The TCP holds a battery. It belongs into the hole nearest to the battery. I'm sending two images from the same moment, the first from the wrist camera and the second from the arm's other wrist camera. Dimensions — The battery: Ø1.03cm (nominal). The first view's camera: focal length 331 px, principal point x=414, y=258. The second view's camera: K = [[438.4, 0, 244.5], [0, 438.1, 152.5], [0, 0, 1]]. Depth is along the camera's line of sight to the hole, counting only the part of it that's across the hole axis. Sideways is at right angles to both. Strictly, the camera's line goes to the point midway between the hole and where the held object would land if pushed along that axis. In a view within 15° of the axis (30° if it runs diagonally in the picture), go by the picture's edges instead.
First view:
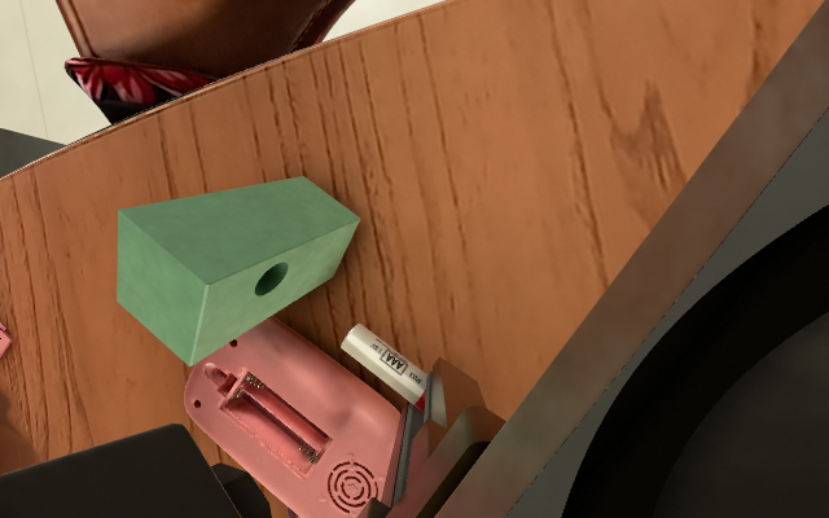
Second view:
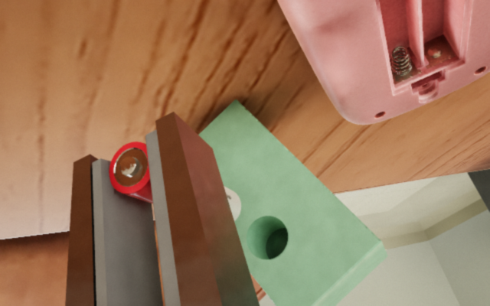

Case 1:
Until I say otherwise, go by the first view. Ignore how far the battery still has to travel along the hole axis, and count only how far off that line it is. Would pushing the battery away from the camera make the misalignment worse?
Yes
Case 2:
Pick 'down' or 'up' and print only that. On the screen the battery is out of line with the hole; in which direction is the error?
up
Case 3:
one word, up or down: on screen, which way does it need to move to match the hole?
down
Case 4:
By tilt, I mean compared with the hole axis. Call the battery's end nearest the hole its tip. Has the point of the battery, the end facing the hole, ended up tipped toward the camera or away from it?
Away from it
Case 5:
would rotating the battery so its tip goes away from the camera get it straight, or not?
no
